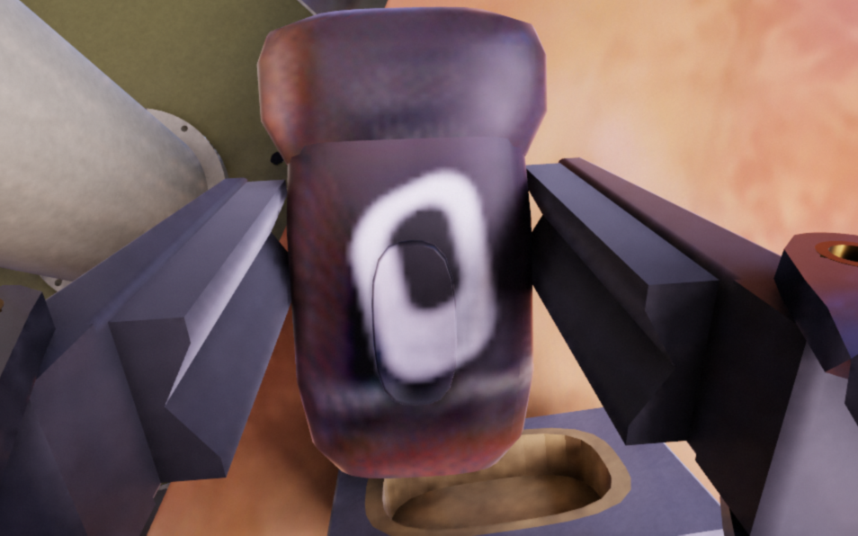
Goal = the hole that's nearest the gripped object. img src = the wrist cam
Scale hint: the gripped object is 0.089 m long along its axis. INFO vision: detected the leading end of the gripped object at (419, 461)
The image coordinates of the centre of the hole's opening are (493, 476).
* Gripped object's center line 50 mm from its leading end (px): (409, 225)
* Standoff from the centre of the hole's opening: 1.5 mm
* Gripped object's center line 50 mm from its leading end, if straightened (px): (386, 230)
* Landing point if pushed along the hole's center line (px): (420, 467)
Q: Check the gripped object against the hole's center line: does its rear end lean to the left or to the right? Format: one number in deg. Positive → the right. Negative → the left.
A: 5.0
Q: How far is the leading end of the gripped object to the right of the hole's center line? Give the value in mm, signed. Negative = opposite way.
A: -14.7
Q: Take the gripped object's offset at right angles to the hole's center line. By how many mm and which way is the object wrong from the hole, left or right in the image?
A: 14.7 mm left
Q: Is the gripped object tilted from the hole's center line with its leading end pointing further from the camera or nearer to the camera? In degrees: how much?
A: Nearer, 5.8°
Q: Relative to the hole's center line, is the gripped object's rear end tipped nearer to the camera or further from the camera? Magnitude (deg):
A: Further, 5.8°
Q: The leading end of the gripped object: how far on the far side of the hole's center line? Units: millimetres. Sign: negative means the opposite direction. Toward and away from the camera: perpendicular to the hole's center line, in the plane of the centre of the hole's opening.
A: 5.6
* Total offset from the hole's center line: 15.8 mm
